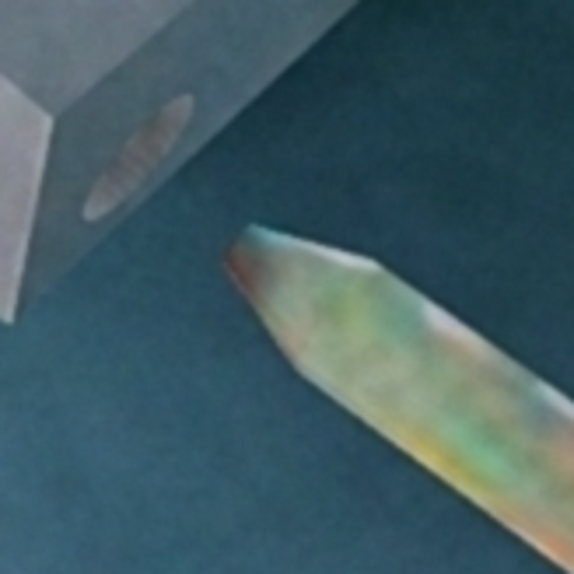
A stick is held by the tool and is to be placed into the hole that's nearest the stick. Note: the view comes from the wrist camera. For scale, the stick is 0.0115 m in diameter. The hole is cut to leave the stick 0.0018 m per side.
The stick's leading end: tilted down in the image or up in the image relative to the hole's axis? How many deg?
5.0° down
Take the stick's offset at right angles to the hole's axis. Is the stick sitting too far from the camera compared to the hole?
No
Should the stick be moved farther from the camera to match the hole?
Yes
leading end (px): x=236, y=243
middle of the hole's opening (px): x=139, y=157
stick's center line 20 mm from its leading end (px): x=423, y=379
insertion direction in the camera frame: [-0.75, -0.62, 0.24]
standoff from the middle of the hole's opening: 13 mm
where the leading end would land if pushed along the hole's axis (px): x=130, y=151
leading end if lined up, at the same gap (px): x=242, y=247
